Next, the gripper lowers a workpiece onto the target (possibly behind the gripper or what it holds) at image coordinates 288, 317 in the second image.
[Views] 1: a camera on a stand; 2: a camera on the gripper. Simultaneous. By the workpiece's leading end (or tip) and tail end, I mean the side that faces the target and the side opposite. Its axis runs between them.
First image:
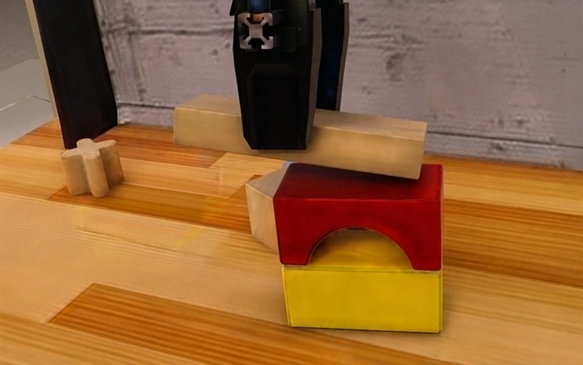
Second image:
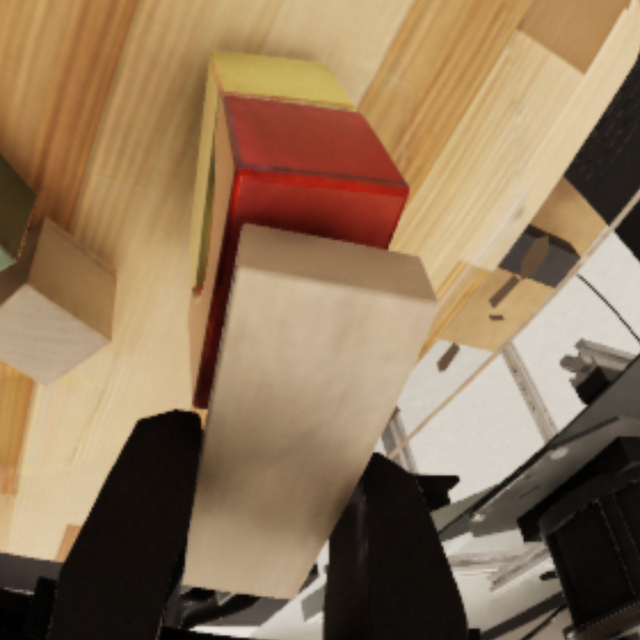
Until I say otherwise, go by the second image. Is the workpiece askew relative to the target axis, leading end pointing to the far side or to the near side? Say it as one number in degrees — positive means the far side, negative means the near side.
11

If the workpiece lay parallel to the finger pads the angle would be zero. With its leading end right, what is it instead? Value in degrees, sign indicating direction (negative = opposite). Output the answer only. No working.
0

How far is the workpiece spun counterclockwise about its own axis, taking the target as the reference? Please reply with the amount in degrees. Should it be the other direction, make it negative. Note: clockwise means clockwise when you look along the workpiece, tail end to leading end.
0

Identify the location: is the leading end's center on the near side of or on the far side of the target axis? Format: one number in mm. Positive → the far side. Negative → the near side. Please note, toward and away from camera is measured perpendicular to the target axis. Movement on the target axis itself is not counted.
20.6

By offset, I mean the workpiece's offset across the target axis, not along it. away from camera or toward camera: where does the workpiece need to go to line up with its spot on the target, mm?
toward camera, 20.6 mm

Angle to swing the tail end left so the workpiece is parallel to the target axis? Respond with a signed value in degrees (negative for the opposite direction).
-8

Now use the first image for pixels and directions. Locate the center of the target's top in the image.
[359, 179]

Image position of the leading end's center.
[300, 152]

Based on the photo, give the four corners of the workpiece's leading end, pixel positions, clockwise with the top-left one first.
[172, 145], [198, 128], [422, 159], [418, 180]

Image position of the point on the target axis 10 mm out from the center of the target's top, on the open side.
[358, 155]

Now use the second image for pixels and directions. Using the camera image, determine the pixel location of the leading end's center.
[276, 433]

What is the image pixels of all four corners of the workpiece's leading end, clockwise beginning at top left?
[243, 220], [421, 254], [294, 553], [183, 537]

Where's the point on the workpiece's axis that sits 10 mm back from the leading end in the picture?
[275, 472]

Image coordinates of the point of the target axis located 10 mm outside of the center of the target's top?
[297, 357]

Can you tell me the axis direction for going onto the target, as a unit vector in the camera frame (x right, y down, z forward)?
[-0.08, -0.65, 0.76]

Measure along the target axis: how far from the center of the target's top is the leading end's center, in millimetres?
11.5 mm

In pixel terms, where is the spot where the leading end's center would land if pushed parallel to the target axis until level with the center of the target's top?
[269, 389]

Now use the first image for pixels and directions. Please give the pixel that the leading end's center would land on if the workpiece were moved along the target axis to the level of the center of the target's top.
[302, 179]
